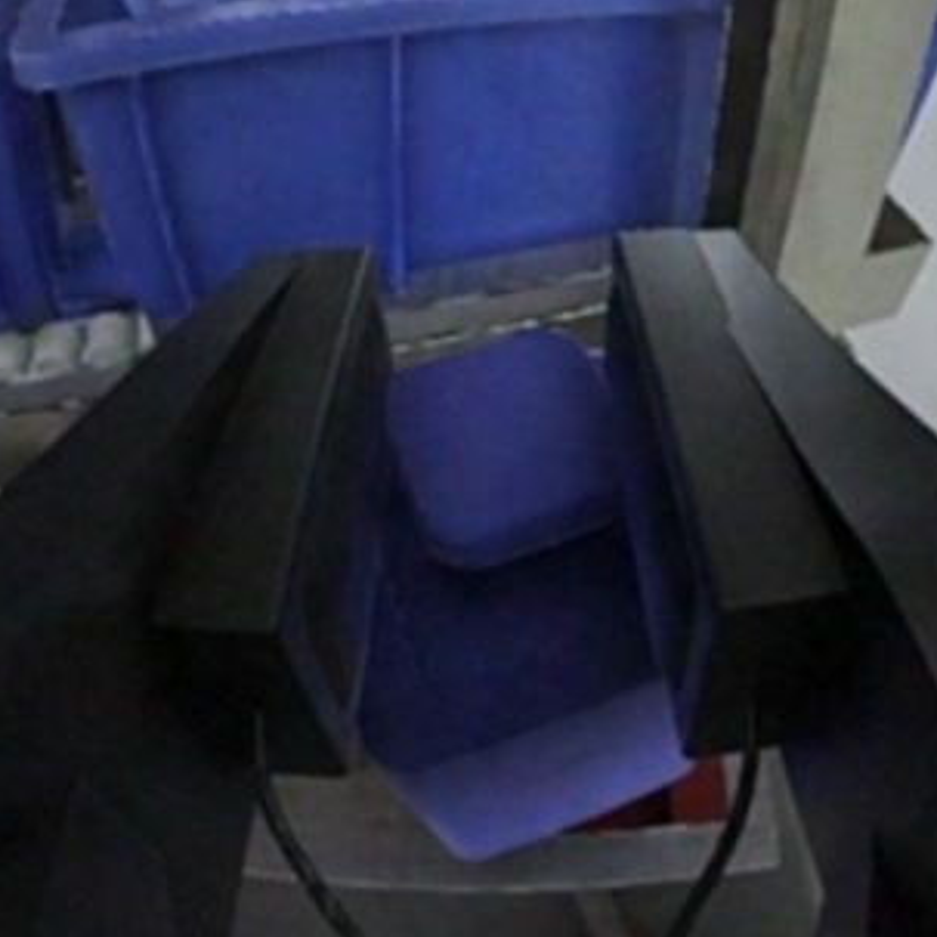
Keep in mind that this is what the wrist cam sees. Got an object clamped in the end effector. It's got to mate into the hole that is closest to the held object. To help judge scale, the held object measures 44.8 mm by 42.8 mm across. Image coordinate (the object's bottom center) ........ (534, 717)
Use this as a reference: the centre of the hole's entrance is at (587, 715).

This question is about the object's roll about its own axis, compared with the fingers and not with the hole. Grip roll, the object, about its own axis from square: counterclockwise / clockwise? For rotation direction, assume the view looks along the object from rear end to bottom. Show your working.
Across its bottom, its midline runs from (415, 759) to (646, 671)
Square in the fingers, that would run from (408, 721) to (659, 707)
So it's rolled about 20° counterclockwise
So: counterclockwise
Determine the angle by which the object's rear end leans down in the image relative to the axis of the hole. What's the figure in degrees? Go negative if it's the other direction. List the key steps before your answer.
Bottom at (534, 717)
50 mm back along its center line: (522, 600)
If it were straight, that would be at (520, 633)
The difference has a component of 33.7 px up in the image
At about 7.42 px/mm, that's 33.7 / 7.42 = 4.5 mm
Its rear end leans asin(4.5 / 50) = 5° that way, so its bottom points down in the image
So: -5
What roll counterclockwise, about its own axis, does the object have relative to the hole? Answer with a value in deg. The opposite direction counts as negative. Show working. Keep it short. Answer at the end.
Across its bottom, its midline runs from (415, 759) to (646, 671)
Matched to the hole, that would run from (408, 718) to (659, 710)
So it's rolled about 21° counterclockwise
So: 21
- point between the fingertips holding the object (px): (497, 319)
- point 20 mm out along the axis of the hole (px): (590, 690)
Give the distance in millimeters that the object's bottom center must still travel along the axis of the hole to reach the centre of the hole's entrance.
Unclear from nearly end-on: probably 0 to 7 mm. A side view would help.
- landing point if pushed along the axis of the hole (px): (534, 722)
